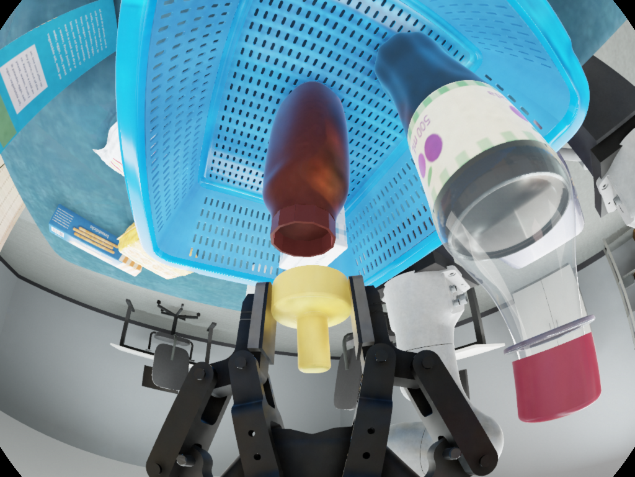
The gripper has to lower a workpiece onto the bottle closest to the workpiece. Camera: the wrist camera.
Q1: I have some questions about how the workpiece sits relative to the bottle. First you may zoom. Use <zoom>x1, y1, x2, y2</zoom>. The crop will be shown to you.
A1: <zoom>240, 170, 450, 380</zoom>
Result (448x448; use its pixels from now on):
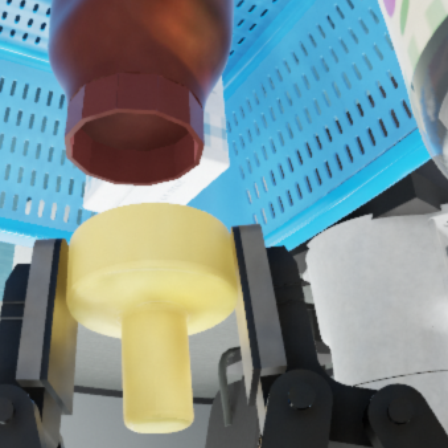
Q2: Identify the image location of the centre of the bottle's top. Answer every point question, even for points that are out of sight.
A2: (133, 151)
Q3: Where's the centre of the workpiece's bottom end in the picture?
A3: (150, 249)
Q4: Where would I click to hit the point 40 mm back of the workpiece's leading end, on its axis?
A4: (158, 406)
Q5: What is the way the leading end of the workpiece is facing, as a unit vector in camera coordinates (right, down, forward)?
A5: [-0.05, -0.74, 0.67]
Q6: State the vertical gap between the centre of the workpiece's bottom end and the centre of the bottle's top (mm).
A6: 20.1 mm
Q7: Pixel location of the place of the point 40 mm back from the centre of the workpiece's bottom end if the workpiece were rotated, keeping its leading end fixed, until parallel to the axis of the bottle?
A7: (148, 411)
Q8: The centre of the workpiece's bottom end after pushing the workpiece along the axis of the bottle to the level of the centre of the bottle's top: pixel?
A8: (151, 179)
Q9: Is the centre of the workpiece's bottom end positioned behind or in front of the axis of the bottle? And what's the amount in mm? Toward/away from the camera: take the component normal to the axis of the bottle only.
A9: Behind, 13.5 mm
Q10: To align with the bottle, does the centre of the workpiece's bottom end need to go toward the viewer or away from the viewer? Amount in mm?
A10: Toward, 13.5 mm
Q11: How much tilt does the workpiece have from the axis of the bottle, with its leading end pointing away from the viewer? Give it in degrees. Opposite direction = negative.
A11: 8
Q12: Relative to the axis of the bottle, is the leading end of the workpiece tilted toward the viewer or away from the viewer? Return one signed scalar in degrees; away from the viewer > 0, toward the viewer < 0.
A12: 8
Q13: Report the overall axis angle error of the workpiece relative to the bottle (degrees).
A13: 9°
